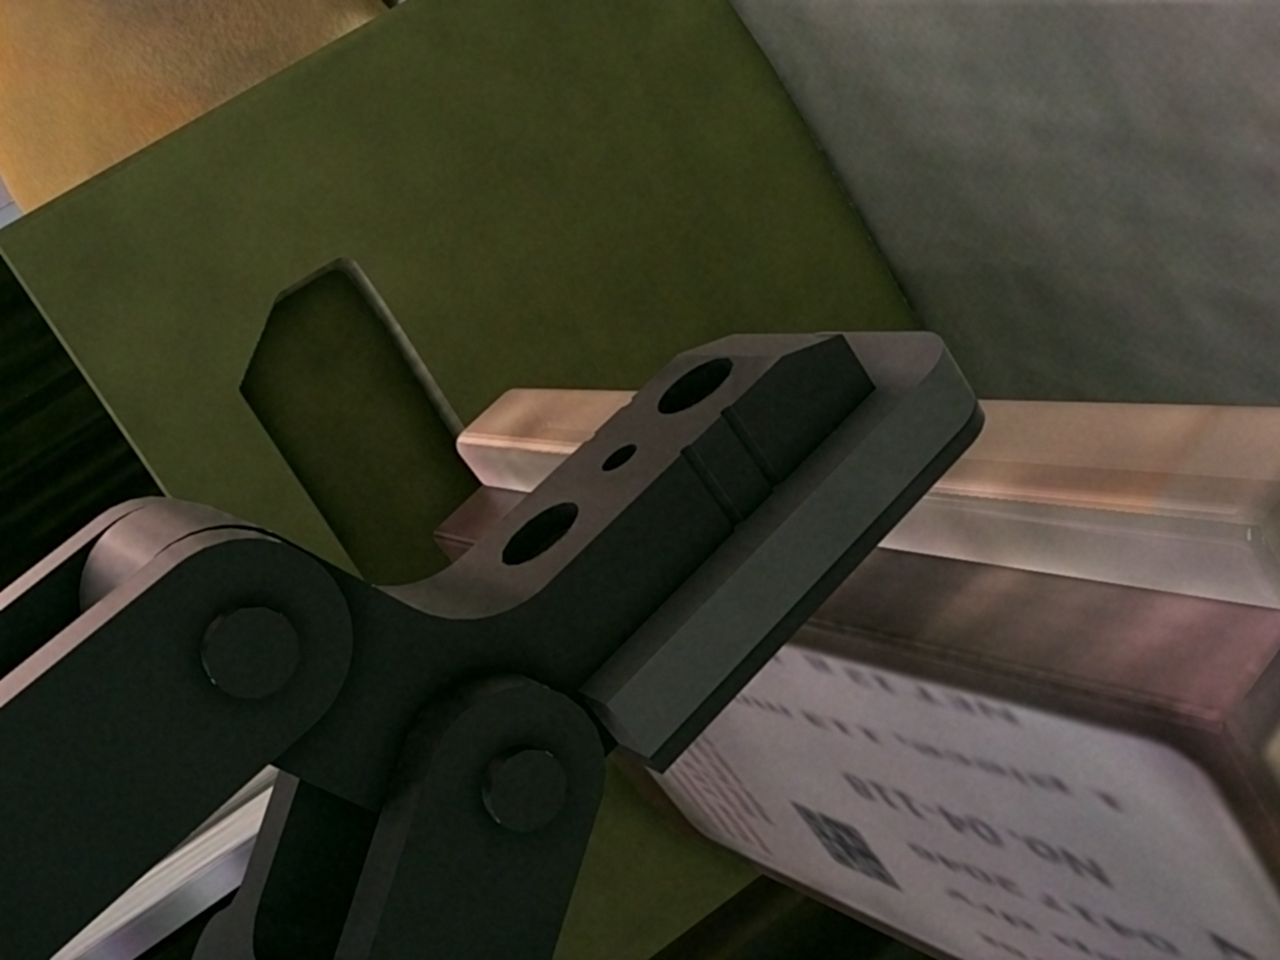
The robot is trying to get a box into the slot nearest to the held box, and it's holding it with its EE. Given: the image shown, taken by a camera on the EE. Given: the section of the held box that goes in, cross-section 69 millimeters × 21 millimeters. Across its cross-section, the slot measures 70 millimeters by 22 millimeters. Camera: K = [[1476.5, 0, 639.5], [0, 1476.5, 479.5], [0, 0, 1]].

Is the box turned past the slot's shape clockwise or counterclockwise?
counterclockwise
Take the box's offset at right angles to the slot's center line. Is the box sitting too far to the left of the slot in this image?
No
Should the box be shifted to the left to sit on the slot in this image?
Yes
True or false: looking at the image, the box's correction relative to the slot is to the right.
False
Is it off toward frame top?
No
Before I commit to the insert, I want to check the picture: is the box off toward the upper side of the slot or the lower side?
It's off toward the lower side in the picture.
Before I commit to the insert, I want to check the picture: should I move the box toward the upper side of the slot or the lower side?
Move it toward the upper side in the picture.
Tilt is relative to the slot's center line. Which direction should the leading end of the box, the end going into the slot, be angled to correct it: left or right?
right
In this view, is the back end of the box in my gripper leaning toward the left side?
No
